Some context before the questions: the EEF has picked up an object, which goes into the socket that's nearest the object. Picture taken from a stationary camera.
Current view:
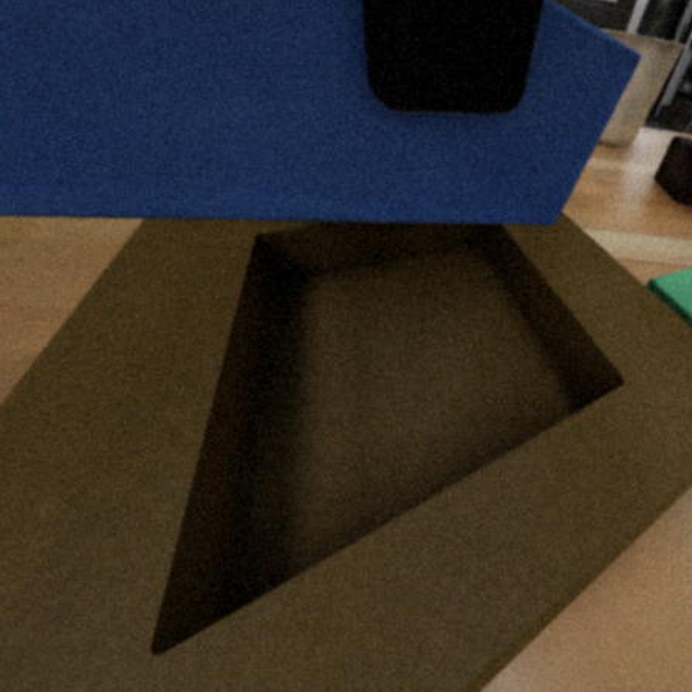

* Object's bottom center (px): (359, 137)
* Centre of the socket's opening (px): (415, 298)
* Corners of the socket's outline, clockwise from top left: (255, 234), (485, 203), (626, 382), (144, 666)

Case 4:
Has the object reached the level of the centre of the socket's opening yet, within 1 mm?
No
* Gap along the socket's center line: 34.8 mm
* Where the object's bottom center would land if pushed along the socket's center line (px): (367, 244)
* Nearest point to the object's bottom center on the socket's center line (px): (419, 181)

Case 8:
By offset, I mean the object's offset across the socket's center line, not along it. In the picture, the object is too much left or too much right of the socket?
Too much left

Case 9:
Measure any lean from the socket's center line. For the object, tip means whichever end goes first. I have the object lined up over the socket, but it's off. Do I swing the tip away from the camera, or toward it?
Away from the camera.

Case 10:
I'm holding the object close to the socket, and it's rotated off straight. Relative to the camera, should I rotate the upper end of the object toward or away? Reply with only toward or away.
toward

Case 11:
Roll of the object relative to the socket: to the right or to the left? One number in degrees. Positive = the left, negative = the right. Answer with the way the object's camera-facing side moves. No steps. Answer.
-1

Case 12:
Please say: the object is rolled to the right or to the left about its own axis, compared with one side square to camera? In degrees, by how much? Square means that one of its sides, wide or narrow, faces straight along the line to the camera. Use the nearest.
Right, 9°

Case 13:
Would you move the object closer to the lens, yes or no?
Yes

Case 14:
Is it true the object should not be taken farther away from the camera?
Yes
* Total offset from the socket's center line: 26.5 mm
